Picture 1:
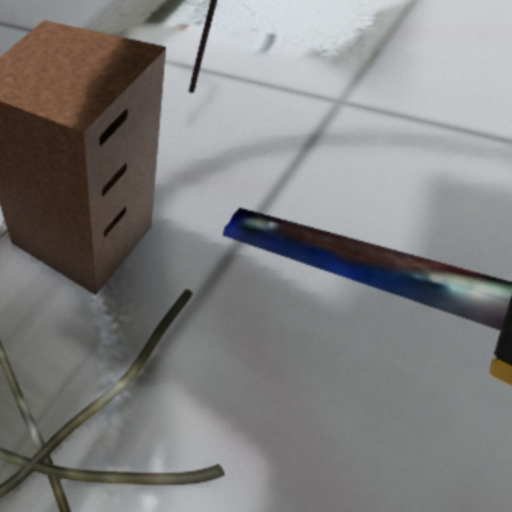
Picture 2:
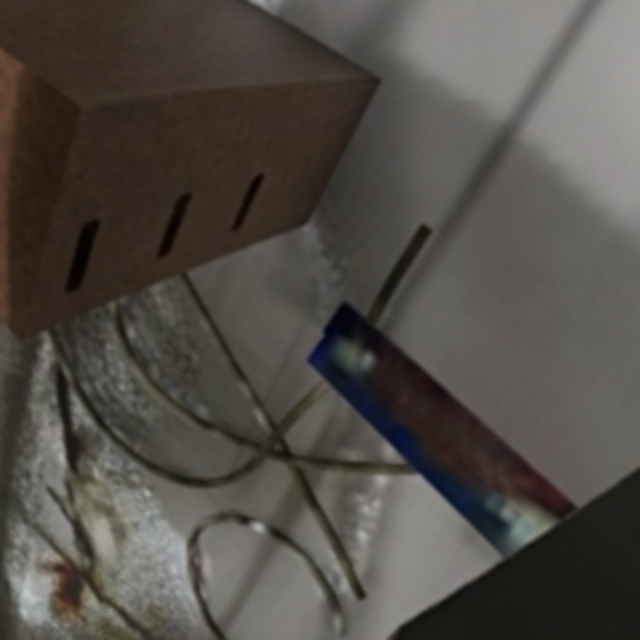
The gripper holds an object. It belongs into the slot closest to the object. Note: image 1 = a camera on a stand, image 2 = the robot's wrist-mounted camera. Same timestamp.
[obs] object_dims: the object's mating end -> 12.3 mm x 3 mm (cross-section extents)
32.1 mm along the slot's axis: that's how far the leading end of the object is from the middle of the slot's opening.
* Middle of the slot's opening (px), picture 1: (114, 179)
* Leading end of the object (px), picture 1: (230, 221)
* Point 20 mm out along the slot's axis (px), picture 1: (179, 207)
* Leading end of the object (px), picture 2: (326, 330)
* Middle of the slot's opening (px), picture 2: (173, 226)
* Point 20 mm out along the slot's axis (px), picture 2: (262, 295)
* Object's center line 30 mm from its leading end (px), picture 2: (471, 467)
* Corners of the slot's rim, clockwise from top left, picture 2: (178, 195), (193, 191), (169, 254), (154, 260)
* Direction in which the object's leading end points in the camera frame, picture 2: [-0.70, -0.67, 0.26]
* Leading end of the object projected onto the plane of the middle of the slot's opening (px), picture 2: (177, 214)
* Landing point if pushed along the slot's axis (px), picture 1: (118, 174)
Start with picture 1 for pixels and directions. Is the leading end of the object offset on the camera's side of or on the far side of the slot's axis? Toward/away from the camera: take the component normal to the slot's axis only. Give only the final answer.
Far side
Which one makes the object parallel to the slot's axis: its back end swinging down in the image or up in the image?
Down
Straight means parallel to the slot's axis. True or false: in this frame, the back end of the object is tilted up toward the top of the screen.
True
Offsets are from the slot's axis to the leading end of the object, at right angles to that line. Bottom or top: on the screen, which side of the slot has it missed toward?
top
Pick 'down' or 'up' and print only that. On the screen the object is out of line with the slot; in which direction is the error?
up
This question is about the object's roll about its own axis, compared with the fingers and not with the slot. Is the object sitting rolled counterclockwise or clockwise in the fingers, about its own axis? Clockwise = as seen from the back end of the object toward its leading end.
Clockwise
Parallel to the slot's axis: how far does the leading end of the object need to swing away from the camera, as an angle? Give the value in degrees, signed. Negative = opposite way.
-7
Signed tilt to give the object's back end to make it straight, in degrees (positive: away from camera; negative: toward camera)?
+7°
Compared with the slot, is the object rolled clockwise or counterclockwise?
Clockwise
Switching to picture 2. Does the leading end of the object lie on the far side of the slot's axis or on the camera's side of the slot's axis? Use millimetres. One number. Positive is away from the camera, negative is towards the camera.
-1
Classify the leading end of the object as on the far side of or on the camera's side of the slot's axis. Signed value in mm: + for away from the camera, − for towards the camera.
-1
